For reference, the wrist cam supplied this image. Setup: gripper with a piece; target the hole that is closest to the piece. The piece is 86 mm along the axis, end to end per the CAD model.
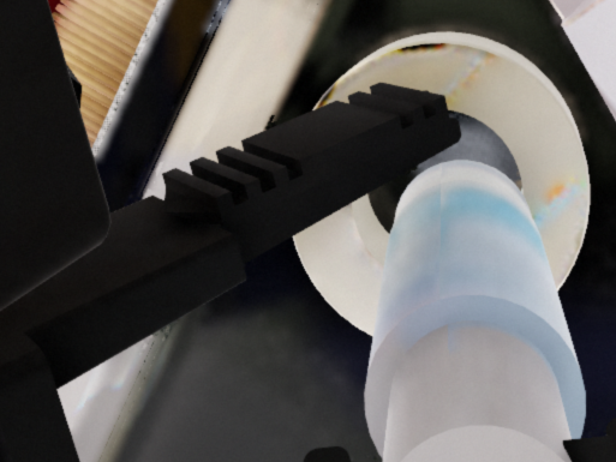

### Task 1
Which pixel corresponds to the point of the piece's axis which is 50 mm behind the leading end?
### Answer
(471, 352)
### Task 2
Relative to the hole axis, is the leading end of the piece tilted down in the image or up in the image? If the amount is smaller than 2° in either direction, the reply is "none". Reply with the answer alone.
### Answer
none
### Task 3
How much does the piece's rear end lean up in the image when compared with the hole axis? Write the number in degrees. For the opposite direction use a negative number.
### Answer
-1
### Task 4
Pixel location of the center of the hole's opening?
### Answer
(436, 197)
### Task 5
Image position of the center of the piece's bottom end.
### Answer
(463, 228)
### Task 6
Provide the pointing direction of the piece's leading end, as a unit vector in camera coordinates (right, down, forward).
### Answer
[-0.01, -0.07, 1.00]
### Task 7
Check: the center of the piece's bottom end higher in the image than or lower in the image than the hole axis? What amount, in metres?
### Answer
lower, 0.004 m
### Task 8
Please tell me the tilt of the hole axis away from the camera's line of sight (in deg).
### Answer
14°
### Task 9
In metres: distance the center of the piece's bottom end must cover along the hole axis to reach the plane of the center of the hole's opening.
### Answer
Unclear when looking along the axis: roughly 0.000 to 0.018 m. A side view would settle it.
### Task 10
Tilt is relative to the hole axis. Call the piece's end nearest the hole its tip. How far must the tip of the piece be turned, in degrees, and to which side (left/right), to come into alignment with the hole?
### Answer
4 degrees, right
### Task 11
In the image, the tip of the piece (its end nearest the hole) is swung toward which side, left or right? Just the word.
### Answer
left
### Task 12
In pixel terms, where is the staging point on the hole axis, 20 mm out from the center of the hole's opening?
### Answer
(426, 231)
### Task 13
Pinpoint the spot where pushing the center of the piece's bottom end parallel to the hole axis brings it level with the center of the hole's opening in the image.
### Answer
(464, 223)
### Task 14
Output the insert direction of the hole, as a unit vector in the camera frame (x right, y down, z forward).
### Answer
[0.06, -0.06, 1.00]
